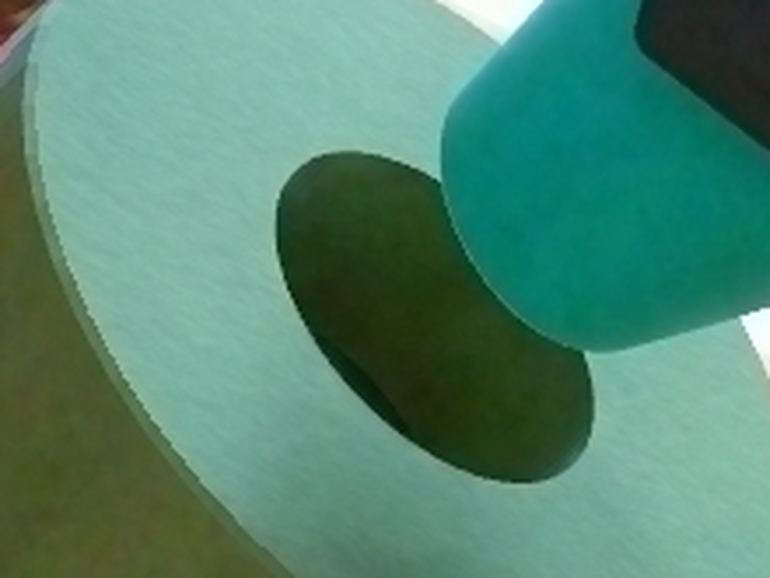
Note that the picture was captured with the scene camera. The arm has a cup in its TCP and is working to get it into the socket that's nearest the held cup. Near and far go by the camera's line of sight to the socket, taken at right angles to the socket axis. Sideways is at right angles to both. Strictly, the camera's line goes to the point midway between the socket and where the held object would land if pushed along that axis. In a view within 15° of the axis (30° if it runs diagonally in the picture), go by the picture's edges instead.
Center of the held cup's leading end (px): (547, 215)
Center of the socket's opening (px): (437, 315)
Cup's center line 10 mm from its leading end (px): (634, 162)
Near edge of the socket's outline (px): (354, 392)
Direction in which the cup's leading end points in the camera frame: [-0.68, 0.42, 0.60]
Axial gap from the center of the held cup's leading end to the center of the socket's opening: 13.7 mm
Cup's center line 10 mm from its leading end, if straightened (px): (627, 141)
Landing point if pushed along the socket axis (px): (441, 314)
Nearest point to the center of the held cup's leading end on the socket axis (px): (543, 216)
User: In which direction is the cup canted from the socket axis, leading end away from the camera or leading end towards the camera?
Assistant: Away
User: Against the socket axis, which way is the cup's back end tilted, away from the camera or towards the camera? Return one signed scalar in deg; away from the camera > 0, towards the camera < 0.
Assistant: -6.4
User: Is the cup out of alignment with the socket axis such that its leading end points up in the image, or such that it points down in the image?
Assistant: Up
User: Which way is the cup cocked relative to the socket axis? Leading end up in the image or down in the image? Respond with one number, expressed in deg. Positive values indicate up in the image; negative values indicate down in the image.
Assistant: 9.2
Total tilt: 11.2 degrees
